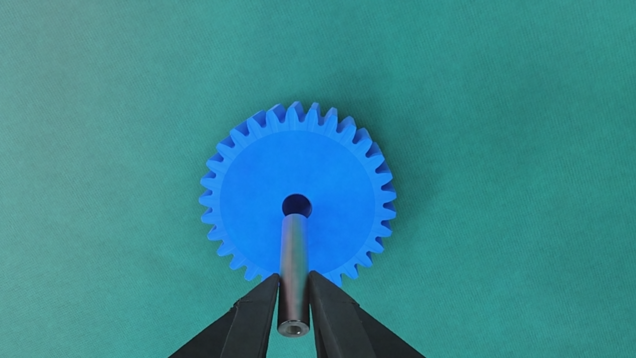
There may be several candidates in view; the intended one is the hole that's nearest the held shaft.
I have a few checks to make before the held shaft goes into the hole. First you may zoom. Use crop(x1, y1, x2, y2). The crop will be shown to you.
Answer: crop(220, 140, 380, 300)
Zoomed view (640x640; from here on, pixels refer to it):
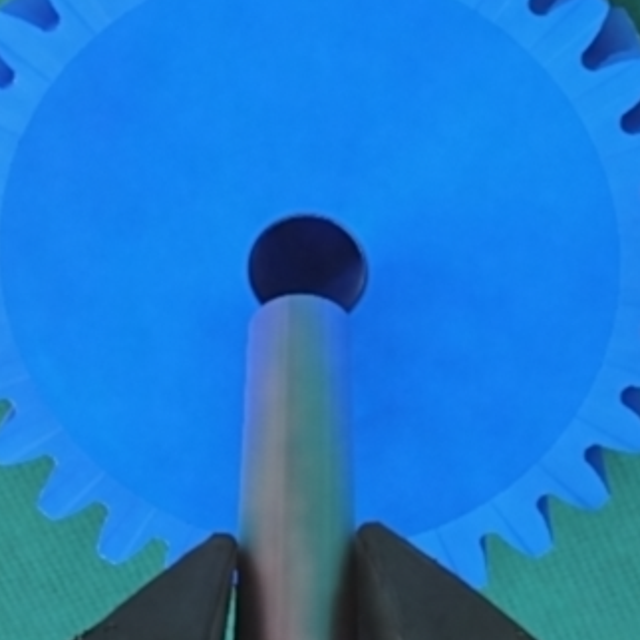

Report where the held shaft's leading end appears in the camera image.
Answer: (300, 328)

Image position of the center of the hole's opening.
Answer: (307, 271)

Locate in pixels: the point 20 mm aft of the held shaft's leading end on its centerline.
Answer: (298, 467)

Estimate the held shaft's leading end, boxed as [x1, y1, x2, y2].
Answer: [248, 292, 352, 364]

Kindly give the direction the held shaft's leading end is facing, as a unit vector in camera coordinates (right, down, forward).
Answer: [-0.03, -0.65, 0.76]

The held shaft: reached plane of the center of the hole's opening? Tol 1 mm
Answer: no

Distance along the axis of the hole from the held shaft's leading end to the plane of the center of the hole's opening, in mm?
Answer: 12.9 mm

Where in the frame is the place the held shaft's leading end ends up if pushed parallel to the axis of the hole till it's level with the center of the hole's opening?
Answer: (310, 288)

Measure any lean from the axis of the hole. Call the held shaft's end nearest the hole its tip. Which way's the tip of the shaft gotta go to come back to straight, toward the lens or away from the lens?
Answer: Away

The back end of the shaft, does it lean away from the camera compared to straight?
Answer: Yes

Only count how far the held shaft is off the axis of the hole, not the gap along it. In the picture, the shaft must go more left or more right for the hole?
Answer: More left

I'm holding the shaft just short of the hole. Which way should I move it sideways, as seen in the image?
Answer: Left.

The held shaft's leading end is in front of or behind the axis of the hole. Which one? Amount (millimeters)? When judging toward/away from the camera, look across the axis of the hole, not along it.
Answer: 2.1 mm behind

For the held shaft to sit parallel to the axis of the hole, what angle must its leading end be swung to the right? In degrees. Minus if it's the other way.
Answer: +9

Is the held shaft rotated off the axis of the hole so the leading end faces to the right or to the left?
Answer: left

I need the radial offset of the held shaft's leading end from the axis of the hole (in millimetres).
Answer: 2.3
